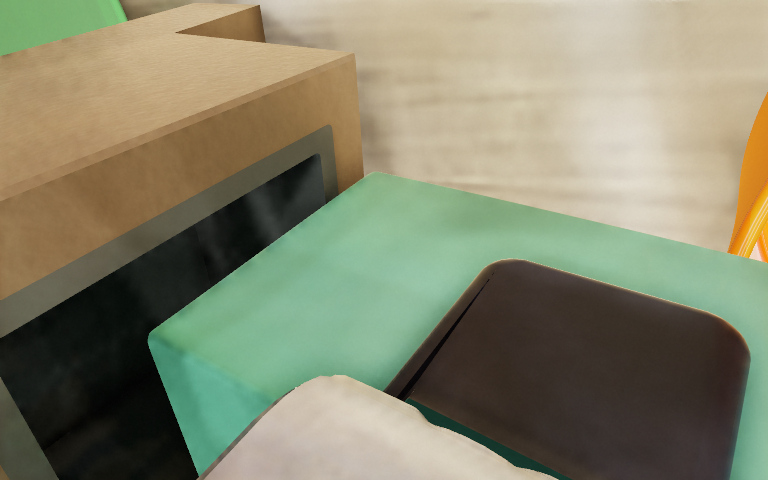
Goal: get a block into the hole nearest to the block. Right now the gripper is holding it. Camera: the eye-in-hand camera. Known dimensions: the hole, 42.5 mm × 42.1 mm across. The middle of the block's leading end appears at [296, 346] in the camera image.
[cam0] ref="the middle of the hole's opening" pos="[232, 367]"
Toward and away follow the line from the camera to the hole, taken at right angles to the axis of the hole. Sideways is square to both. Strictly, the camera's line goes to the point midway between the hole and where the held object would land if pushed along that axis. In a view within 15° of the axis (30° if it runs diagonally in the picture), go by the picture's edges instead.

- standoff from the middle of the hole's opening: 2.3 mm
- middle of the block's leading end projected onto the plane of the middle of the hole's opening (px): [283, 340]
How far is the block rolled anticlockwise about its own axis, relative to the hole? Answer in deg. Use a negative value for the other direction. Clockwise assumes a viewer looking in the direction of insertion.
+1
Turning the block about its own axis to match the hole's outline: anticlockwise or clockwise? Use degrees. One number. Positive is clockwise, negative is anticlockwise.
+1
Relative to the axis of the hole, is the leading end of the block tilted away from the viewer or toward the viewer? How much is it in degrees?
1° away
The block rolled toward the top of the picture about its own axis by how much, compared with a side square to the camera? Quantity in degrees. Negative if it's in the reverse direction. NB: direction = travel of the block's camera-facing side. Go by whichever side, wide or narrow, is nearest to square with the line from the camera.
+35
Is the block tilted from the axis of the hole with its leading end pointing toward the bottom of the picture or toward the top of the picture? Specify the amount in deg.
1° up
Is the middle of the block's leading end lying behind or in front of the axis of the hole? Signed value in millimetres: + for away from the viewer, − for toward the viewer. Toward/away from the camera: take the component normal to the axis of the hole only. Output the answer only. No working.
+7.3
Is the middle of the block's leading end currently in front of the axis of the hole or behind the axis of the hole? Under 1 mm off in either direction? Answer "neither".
behind
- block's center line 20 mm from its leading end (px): [421, 406]
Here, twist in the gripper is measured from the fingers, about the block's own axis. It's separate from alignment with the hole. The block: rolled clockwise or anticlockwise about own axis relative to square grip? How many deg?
1° clockwise
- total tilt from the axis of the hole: 1°
